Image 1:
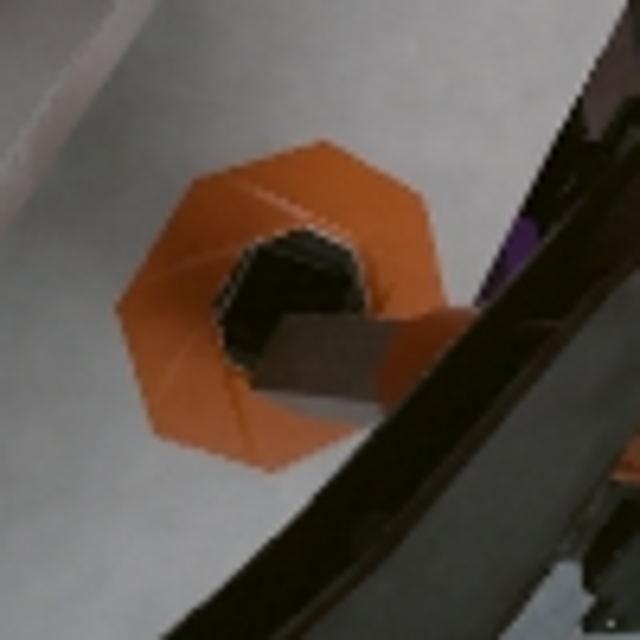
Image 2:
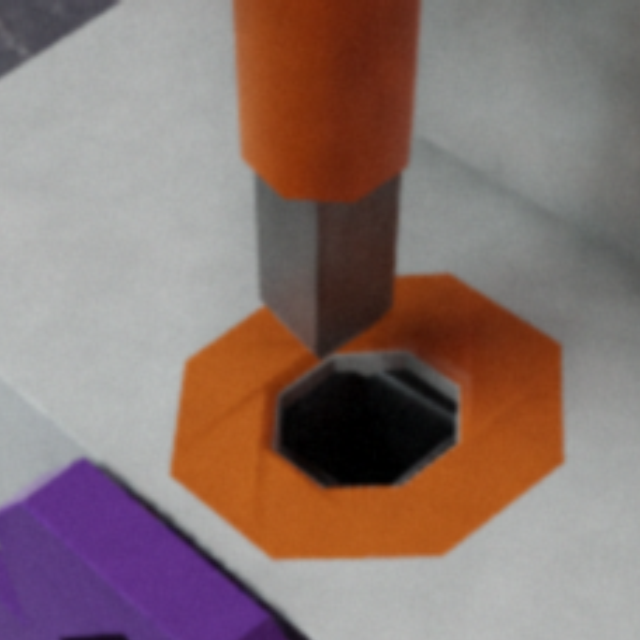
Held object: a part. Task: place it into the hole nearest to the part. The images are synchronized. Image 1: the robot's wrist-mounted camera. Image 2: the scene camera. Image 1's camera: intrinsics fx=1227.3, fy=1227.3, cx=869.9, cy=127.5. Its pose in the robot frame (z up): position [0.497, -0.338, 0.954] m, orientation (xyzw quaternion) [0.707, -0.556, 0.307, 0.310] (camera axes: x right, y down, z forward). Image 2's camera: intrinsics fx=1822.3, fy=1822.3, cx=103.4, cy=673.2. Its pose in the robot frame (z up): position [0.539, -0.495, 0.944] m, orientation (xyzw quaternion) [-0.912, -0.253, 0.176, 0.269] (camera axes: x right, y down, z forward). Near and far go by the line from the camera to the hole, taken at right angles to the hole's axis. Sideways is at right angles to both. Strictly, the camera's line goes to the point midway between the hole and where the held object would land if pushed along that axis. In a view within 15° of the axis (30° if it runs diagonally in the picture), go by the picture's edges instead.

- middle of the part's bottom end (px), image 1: [283, 365]
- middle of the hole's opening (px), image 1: [299, 306]
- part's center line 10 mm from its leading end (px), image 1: [348, 371]
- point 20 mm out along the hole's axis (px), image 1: [405, 346]
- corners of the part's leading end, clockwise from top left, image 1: [271, 318], [326, 346], [295, 411], [237, 385]
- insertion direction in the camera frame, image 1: [-0.78, -0.10, 0.62]
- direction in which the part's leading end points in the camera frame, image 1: [-0.85, 0.05, 0.52]
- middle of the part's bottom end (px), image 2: [325, 323]
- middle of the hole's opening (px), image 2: [365, 409]
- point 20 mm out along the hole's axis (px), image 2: [346, 224]
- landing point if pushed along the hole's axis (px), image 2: [331, 367]
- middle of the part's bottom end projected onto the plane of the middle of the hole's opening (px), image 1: [258, 354]

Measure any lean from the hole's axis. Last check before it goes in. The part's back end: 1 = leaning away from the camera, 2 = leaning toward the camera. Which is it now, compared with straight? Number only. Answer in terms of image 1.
1

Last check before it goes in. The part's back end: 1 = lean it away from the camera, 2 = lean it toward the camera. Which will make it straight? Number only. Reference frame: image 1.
2

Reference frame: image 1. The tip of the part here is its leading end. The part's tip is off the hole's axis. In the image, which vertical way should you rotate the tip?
Up

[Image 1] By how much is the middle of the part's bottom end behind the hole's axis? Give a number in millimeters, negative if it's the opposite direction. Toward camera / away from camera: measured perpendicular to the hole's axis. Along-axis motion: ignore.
-1.4

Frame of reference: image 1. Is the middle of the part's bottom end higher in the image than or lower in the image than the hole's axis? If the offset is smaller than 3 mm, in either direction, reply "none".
lower

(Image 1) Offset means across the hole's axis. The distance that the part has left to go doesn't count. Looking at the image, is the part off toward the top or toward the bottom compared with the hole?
It's off toward the bottom of the image.
